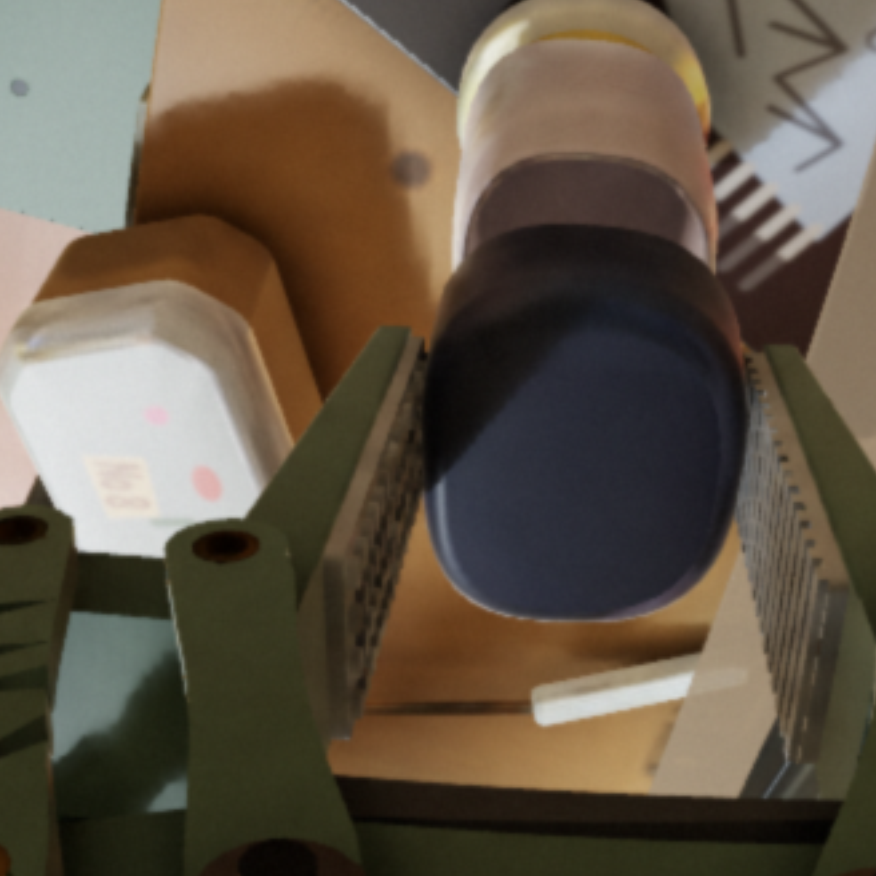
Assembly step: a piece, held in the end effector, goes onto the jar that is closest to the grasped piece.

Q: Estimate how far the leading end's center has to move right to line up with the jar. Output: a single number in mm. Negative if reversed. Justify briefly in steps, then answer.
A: Leading end at (584, 404), jar at (585, 306)
Gap along the axis ≈ 19.8 mm
Pushed straight on, it lands at (583, 328)
Its miss has a component of 2.0 px left
Scale that way ≈ 6.36 px/mm
Offset = 2.0 / 6.36 = 0.3 mm
Final answer: 0.3

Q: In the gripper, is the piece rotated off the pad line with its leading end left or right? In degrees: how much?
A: 1 deg left

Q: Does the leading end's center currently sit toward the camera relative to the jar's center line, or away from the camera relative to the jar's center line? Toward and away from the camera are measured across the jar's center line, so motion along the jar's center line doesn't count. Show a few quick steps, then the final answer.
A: Leading end at (584, 404), jar at (585, 306)
Gap along the axis ≈ 19.8 mm
Pushed straight on, it lands at (583, 328)
Its miss has a component of 22.4 px away from the camera
Scale that way ≈ 5.3 px/mm
Offset = 22.4 / 5.3 = 4.2 mm
Final answer: away
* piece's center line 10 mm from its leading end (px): (584, 448)
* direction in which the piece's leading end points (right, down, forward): [0.07, -0.63, 0.77]
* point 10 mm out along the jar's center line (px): (585, 342)
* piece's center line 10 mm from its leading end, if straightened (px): (584, 447)
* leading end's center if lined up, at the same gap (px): (586, 381)
